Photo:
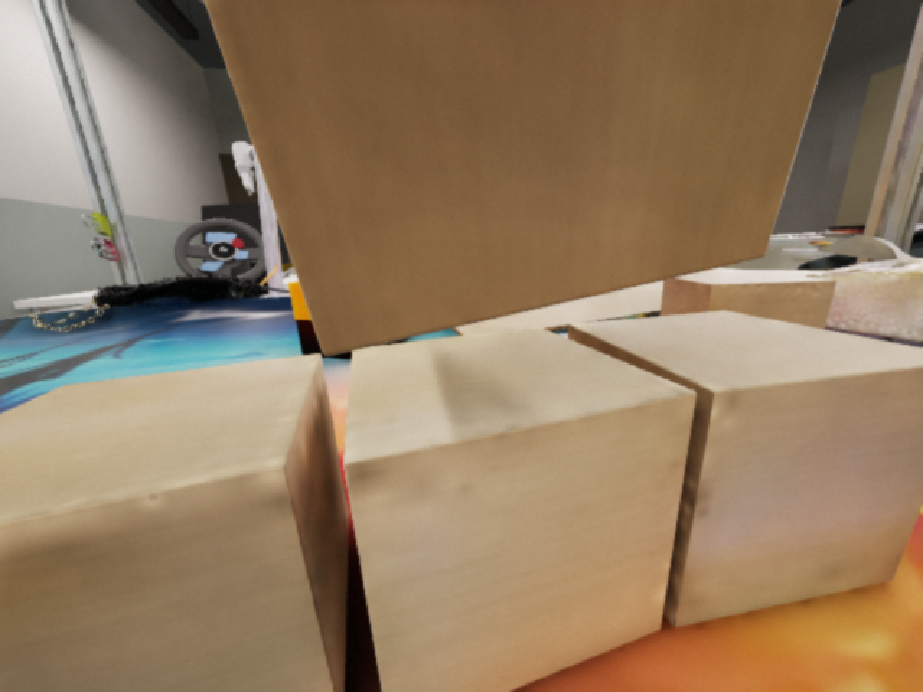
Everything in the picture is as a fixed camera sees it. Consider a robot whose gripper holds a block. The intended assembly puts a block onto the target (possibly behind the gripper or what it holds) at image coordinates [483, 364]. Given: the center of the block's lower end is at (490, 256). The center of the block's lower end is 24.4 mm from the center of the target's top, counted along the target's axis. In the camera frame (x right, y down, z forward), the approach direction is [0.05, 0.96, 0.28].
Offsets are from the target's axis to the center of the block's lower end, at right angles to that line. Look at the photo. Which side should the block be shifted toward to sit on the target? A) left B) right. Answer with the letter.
A

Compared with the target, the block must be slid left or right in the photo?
Left

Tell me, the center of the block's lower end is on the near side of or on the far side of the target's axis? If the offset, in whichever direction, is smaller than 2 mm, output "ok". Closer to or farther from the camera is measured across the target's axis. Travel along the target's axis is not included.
near side
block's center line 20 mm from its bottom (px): (482, 132)

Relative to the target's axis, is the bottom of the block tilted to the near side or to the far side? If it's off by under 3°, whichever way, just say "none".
far side

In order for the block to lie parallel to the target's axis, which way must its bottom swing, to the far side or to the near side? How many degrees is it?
near side, 11°

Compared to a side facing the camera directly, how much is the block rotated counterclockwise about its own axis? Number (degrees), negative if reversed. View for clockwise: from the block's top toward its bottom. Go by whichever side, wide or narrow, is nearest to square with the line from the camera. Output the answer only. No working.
21
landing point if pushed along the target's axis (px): (493, 376)
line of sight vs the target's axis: 71°
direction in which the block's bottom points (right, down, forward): [0.11, 0.88, 0.46]
